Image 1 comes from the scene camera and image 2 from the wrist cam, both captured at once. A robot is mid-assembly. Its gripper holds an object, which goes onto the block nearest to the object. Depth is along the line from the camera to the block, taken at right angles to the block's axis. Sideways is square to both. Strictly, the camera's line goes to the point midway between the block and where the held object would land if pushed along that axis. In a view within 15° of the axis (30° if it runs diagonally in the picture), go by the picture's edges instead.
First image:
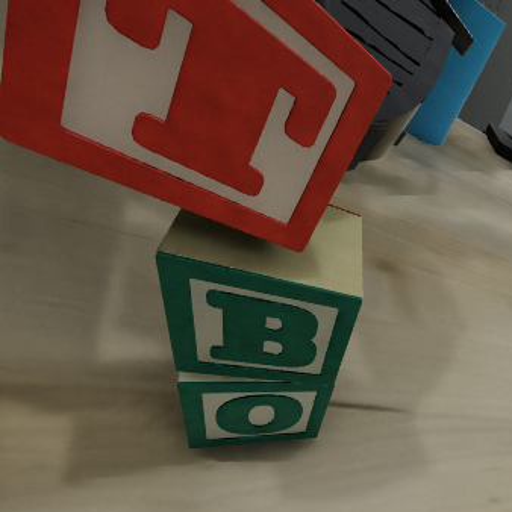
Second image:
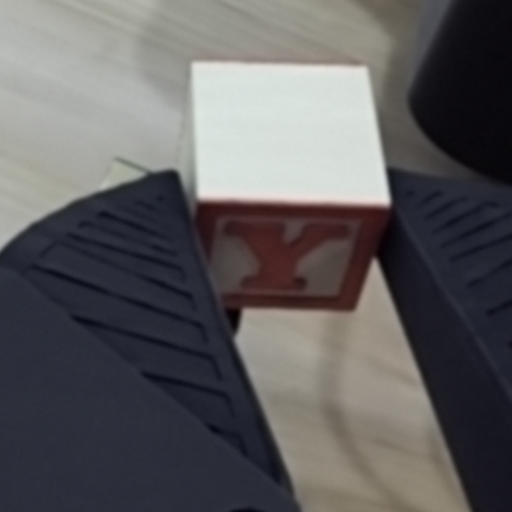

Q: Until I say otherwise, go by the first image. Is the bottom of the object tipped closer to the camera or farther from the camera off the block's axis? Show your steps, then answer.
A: If it were straight, the object would be seen about 61° from end-on
It's seen about 69° from end-on
Its top leans 69 - 61 = 8° farther from the camera, so its bottom points closer to the camera
=> Closer
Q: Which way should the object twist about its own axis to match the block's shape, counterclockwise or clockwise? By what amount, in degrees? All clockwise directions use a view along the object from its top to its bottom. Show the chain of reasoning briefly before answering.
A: Across its bottom, its midline runs from [29, 91] to [286, 210]
Matched to the block, that would run from [39, 86] to [287, 218]
So it's rolled about 13° counterclockwise
=> Clockwise, 13 degrees
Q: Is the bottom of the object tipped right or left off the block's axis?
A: Left
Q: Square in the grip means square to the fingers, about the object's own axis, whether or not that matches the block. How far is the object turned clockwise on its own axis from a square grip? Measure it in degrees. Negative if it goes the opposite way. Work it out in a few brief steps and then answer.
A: Across its bottom, its midline runs from [29, 91] to [286, 210]
Square in the fingers, that would run from [27, 95] to [285, 207]
So it's rolled about 5° clockwise
=> 5
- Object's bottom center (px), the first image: [185, 164]
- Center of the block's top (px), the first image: [284, 229]
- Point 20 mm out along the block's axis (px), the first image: [296, 117]
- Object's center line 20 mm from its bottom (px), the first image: [230, 27]
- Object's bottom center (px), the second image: [261, 236]
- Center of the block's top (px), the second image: [174, 239]
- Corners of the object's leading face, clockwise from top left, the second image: [176, 167], [335, 172], [355, 312], [181, 306]
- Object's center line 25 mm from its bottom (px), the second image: [282, 145]
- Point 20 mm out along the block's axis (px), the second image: [216, 161]
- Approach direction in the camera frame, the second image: [-0.29, 0.70, 0.65]
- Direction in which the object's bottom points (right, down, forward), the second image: [0.00, 0.65, 0.76]
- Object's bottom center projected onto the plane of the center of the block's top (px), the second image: [245, 262]
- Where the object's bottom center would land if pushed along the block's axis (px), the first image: [189, 205]
